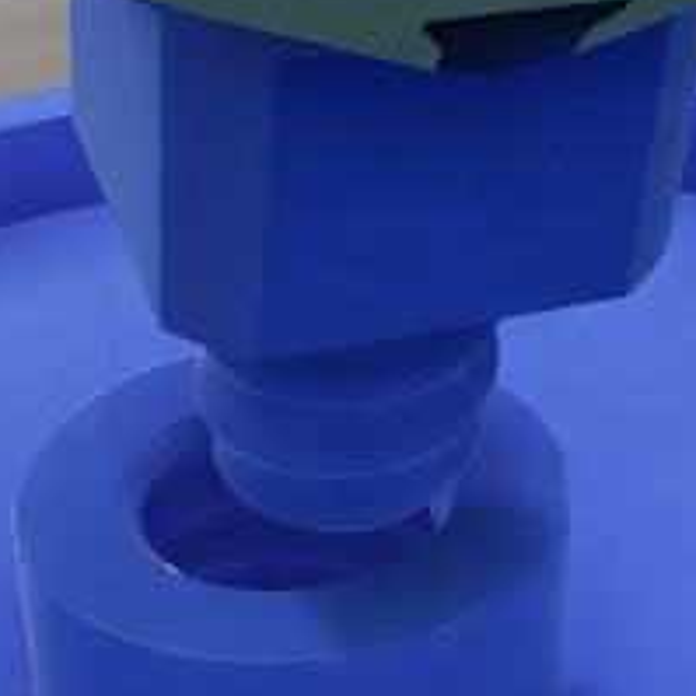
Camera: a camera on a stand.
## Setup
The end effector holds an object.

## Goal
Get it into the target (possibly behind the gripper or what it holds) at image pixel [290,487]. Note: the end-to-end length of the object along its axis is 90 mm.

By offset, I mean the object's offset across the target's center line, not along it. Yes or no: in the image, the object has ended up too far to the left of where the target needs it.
No
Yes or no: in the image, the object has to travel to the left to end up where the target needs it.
Yes
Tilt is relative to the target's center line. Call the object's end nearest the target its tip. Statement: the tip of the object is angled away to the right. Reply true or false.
false
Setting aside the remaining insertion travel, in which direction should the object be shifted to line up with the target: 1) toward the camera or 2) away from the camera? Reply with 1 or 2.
2
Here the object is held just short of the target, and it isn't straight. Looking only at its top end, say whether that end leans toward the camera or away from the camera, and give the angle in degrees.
Toward the camera, 6°
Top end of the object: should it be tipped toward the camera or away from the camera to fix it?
away
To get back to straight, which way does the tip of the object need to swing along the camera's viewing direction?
Toward the camera
